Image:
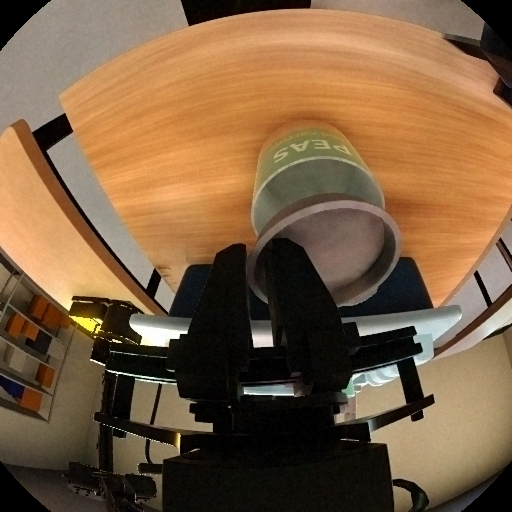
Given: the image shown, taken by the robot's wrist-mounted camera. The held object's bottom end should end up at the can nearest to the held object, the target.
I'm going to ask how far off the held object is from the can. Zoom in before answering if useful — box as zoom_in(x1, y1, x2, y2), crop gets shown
zoom_in(180, 90, 430, 340)
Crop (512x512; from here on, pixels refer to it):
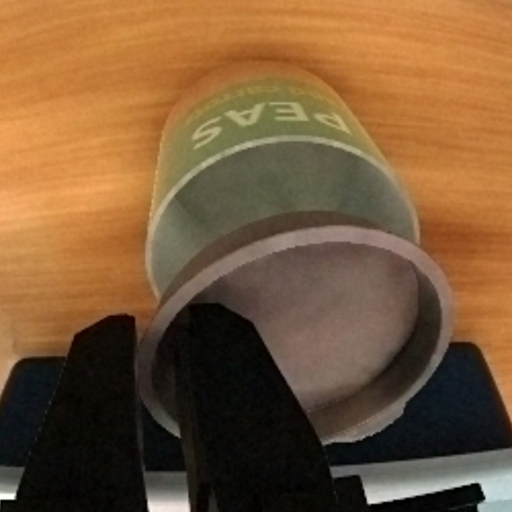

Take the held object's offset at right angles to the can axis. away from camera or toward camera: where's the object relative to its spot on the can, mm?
away from camera, 6.6 mm

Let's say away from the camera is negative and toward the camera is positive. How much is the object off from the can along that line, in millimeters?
-6.6 mm

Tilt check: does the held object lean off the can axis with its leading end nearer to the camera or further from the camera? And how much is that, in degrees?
further, 1°

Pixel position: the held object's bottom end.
(292, 332)

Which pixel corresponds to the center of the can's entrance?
(286, 265)

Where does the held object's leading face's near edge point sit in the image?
(268, 216)

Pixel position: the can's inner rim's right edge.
(415, 242)

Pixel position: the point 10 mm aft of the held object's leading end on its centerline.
(304, 368)

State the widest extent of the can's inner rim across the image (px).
267 px

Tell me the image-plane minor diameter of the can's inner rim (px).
208 px

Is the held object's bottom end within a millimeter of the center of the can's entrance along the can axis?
no

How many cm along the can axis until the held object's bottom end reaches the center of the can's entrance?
1.39 cm

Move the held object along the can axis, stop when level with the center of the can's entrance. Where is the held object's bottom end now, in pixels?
(284, 287)

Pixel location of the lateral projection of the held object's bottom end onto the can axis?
(295, 310)
